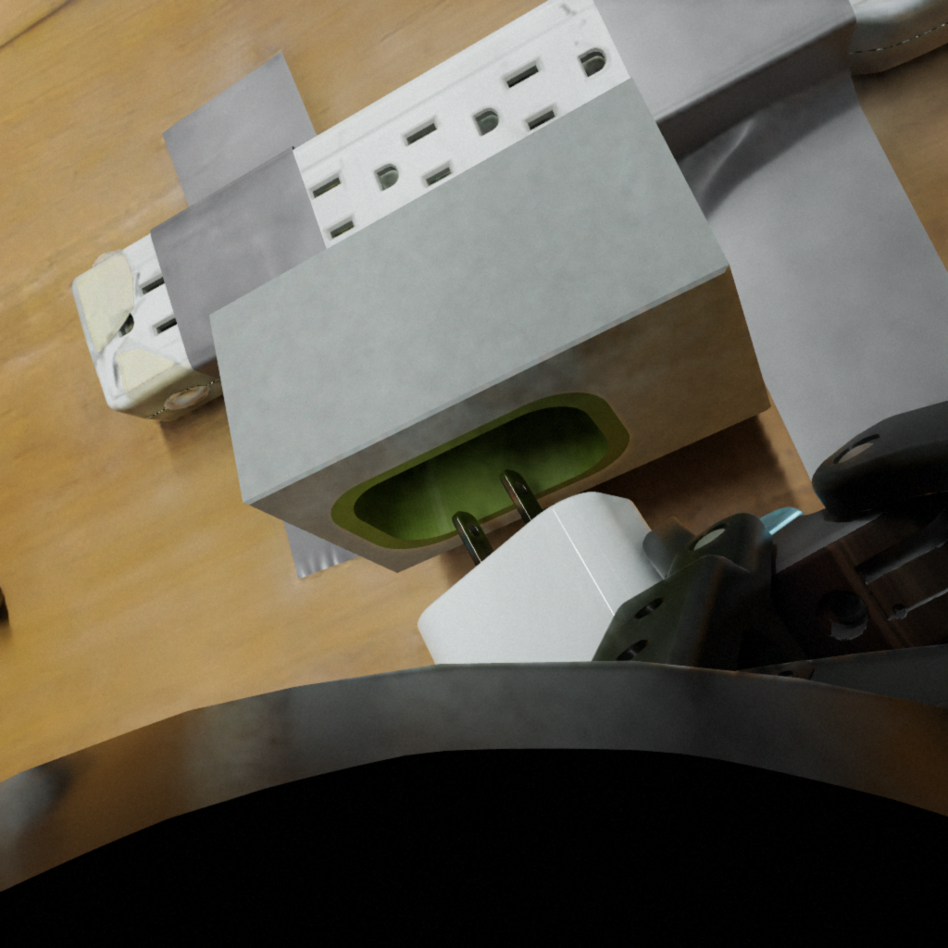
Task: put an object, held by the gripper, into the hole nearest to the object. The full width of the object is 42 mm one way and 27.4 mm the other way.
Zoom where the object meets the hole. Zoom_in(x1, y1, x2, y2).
zoom_in(270, 370, 740, 840)
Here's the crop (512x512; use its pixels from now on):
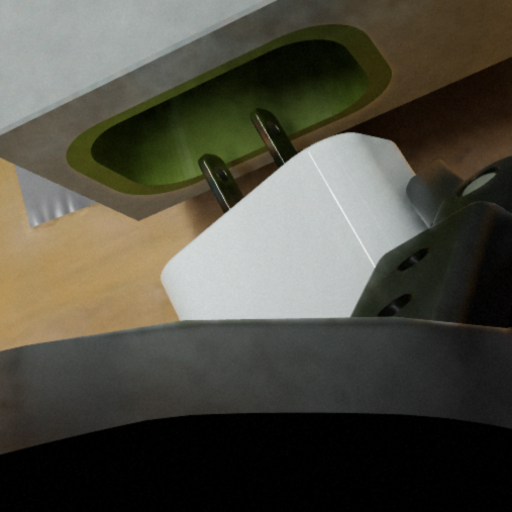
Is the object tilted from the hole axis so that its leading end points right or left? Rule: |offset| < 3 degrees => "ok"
left
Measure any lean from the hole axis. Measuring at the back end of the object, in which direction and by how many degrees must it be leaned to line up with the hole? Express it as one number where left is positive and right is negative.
+10.7°
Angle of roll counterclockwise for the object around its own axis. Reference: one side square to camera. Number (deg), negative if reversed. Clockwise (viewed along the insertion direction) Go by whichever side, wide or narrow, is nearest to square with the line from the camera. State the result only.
+26.9
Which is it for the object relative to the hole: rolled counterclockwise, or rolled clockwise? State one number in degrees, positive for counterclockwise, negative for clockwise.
+15.5
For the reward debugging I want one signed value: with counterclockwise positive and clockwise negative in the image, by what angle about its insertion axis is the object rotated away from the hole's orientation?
15.5°
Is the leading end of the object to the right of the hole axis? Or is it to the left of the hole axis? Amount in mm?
left, 0.6 mm
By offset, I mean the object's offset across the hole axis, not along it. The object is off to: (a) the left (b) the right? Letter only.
a
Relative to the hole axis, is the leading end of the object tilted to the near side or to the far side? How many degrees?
far side, 1.0 degrees
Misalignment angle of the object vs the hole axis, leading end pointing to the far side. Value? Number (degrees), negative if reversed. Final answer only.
+1.0
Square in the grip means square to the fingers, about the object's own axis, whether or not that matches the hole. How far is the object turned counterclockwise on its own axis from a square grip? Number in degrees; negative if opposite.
+17.0
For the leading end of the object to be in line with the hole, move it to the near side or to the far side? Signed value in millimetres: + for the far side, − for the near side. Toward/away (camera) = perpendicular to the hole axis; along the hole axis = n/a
+0.1
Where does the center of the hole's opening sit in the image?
x=232, y=119
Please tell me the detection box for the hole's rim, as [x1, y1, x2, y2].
[92, 40, 368, 184]
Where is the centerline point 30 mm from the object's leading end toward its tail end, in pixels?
x=318, y=286
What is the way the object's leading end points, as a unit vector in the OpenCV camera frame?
[-0.44, -0.78, 0.44]
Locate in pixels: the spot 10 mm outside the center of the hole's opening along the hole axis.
x=248, y=171
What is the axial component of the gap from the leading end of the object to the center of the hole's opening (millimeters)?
2.7 mm
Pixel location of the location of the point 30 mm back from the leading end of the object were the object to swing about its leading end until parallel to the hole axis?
x=285, y=301
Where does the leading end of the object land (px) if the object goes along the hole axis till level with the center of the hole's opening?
x=228, y=119
